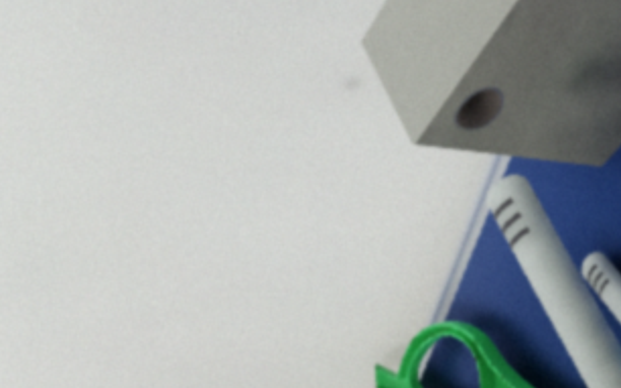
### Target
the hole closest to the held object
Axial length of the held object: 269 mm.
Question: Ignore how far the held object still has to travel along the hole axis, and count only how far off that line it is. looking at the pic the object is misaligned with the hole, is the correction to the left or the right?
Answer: to the right
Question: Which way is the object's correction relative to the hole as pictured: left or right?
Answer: Right
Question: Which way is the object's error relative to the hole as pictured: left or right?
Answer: Left
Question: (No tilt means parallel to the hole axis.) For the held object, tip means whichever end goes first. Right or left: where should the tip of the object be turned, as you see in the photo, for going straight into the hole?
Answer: right
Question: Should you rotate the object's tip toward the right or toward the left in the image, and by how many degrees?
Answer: Toward the right, 2°
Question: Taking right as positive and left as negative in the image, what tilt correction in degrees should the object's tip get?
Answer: 2°
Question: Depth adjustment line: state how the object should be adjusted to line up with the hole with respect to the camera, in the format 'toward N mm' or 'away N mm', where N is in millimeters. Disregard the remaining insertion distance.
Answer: away 4.9 mm
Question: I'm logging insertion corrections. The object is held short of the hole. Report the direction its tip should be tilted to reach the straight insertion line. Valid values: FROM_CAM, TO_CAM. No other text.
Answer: FROM_CAM
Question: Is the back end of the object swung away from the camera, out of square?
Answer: Yes
